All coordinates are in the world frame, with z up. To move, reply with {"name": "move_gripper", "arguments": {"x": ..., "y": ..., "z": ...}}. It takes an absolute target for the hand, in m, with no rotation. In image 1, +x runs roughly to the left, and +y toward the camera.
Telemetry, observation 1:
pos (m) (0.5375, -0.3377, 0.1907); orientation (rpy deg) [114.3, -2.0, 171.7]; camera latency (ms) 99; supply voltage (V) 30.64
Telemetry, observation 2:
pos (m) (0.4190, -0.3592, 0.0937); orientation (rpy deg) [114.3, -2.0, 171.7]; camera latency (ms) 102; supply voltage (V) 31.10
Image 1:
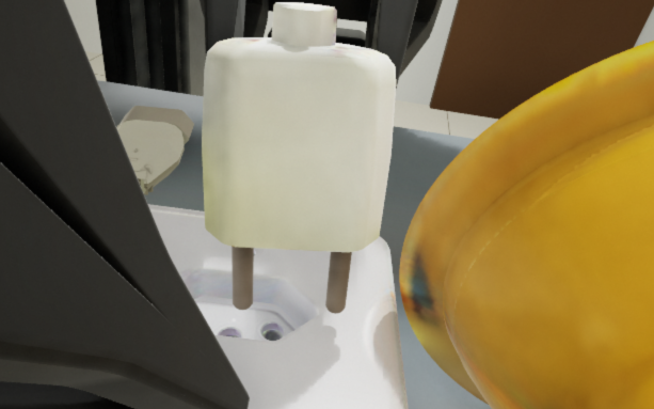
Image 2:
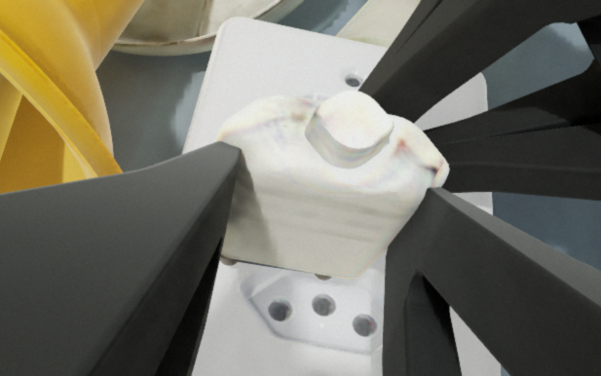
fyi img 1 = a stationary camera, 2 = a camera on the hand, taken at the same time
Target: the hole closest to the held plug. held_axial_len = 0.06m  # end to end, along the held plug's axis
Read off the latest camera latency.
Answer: 102 ms

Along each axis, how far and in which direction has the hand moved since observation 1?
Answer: (-0.1185, -0.0215, -0.0970)

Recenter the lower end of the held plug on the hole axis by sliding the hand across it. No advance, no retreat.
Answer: {"name": "move_gripper", "arguments": {"x": 0.4308, "y": -0.3652, "z": 0.0937}}
